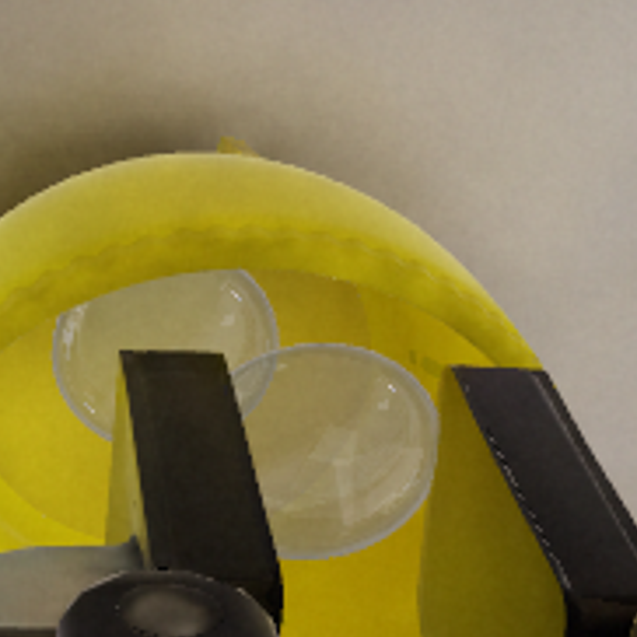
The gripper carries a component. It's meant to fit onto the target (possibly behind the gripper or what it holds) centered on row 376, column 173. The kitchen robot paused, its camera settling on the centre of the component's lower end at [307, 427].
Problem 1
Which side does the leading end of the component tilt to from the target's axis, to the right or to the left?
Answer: right
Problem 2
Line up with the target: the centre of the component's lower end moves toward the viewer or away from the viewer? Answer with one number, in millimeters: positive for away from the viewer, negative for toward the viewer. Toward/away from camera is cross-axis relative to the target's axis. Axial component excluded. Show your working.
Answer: Leading end at [307, 427], target at [173, 376]
Gap along the axis ≈ 26.4 mm
Pushed straight on, it lands at [250, 269]
Its miss has a component of 79.2 px toward the viewer
Scale that way ≈ 10.37 px/mm
Offset = 79.2 / 10.37 = 7.6 mm
So: 7.6
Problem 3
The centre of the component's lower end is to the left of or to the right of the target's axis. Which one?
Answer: right
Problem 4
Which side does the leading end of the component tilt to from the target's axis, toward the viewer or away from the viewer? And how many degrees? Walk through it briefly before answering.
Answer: If it were straight, the component would be seen about 32° from end-on
It's seen about 46° from end-on
Its back end leans 46 - 32 = 14° away from the viewer, so its leading end points toward the viewer
So: toward, 14 deg
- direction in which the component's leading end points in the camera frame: [-0.01, -0.64, 0.77]
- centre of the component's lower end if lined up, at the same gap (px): [218, 545]
